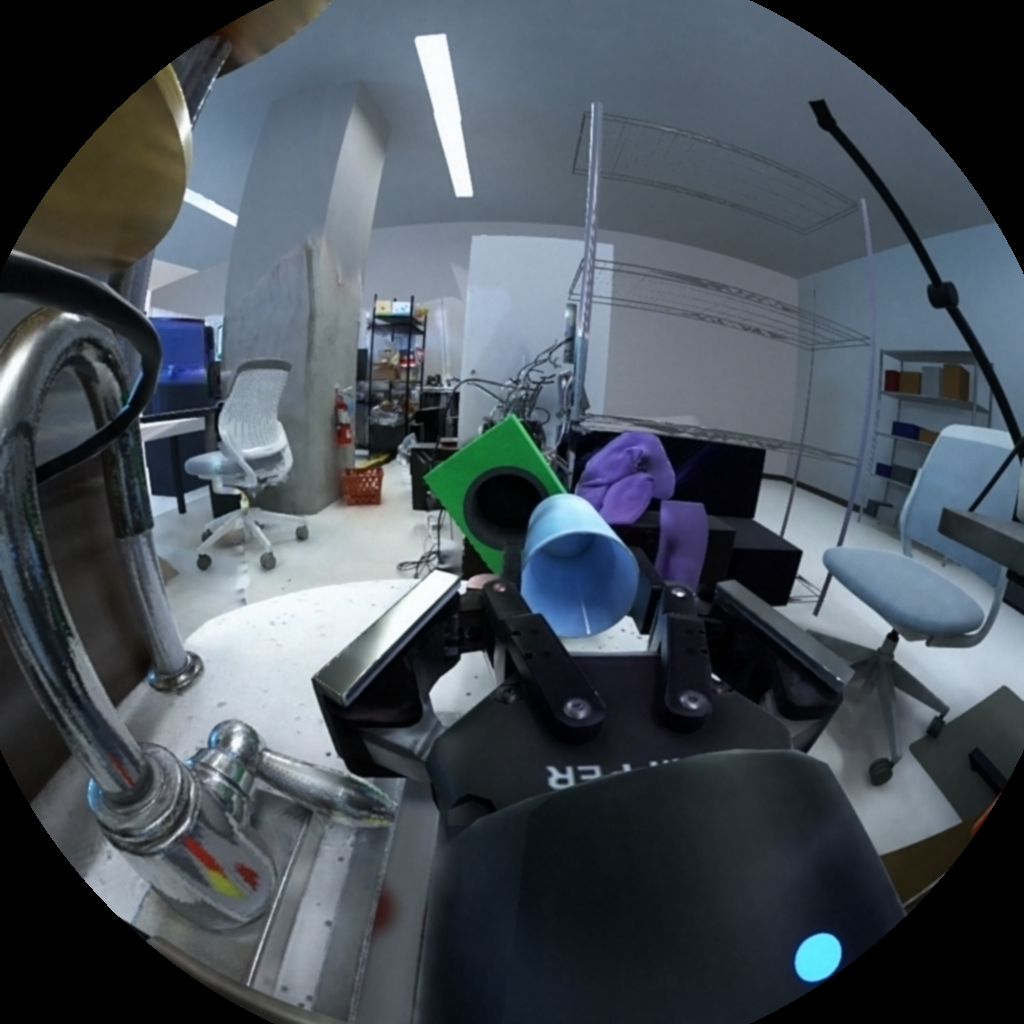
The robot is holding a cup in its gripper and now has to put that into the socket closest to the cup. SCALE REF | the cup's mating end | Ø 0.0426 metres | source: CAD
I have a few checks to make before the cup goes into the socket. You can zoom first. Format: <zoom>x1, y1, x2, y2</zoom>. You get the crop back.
<zoom>400, 410, 700, 710</zoom>
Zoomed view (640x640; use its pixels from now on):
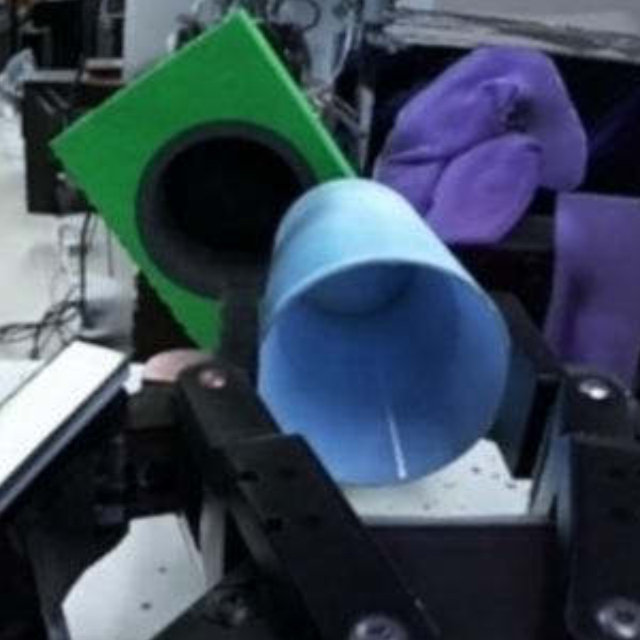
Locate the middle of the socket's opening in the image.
(228, 213)
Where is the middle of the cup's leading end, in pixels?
(349, 249)
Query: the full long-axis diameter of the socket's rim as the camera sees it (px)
157 px
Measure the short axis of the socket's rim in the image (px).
149 px
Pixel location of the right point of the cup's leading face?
(423, 246)
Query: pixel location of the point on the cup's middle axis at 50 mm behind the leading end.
(373, 341)
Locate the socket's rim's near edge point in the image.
(223, 136)
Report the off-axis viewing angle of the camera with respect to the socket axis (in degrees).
16°
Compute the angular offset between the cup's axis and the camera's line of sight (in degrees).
22°
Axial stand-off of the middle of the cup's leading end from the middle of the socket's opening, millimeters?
27 mm
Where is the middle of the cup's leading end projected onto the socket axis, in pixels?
(222, 243)
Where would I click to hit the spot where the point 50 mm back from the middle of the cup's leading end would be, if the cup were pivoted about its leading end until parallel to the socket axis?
(370, 330)
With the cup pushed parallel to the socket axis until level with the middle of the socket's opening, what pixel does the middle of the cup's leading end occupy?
(341, 219)
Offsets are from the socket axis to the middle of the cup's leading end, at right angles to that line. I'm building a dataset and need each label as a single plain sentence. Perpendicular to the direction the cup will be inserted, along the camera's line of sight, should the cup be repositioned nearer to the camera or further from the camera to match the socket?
It should be repositioned nearer to the camera.
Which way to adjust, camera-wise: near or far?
Near.
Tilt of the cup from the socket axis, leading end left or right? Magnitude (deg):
Left, 1°
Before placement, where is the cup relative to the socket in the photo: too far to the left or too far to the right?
It's too far to the right.
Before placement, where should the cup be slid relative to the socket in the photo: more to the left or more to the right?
It should be slid more to the left.
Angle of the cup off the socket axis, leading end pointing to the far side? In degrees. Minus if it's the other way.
-3
